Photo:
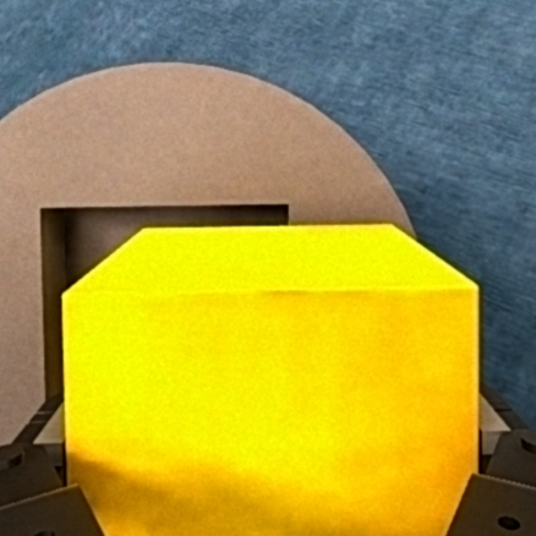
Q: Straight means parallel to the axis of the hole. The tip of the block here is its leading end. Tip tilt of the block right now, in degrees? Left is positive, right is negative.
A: +1.7°
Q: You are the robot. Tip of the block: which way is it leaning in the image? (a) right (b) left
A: b
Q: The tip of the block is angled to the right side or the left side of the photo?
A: It is angled to the left side.
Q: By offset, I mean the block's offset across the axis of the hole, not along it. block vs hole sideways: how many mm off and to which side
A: 29.4 mm, right
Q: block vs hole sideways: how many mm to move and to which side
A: 29.4 mm, left
